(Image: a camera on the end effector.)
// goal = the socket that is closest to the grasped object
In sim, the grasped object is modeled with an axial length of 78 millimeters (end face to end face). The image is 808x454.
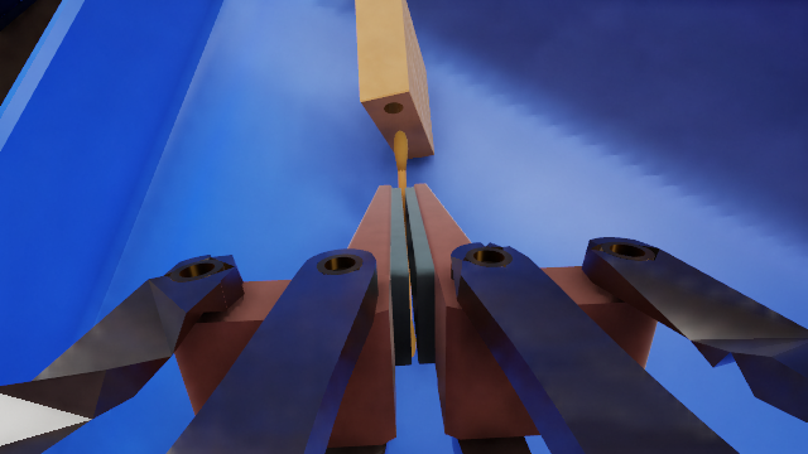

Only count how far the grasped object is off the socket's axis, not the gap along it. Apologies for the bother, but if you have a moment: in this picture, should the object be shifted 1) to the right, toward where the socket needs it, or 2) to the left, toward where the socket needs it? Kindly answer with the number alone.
2

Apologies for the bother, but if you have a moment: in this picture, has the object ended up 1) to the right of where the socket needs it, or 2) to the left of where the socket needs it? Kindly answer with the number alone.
1

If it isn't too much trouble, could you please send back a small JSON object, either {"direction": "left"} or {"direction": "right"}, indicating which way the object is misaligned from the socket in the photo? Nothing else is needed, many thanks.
{"direction": "right"}

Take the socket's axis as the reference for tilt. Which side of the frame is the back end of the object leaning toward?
Left

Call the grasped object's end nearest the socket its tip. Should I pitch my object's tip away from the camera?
Yes.

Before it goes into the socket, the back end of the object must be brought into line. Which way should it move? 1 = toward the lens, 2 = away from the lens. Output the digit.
1

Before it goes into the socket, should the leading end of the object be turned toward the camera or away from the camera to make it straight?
away

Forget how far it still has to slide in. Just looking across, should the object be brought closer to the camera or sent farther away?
closer

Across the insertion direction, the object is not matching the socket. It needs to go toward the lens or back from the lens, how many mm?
Toward the lens, 8.6 mm.

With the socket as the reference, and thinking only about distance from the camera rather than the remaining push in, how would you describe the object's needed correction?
Closer to the camera
